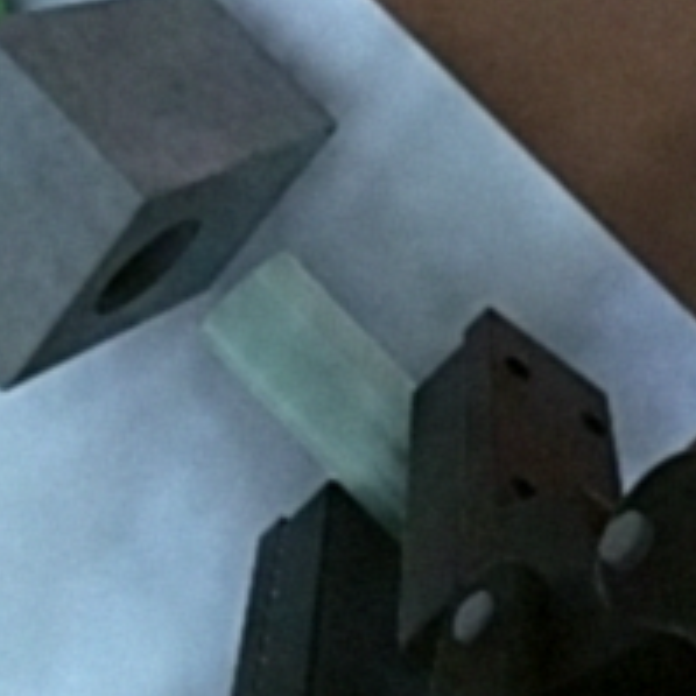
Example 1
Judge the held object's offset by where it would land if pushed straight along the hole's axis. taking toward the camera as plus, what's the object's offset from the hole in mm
-9.5 mm
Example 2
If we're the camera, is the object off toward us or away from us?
away from us
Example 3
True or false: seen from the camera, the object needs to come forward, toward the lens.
True
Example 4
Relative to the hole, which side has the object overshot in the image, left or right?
Right
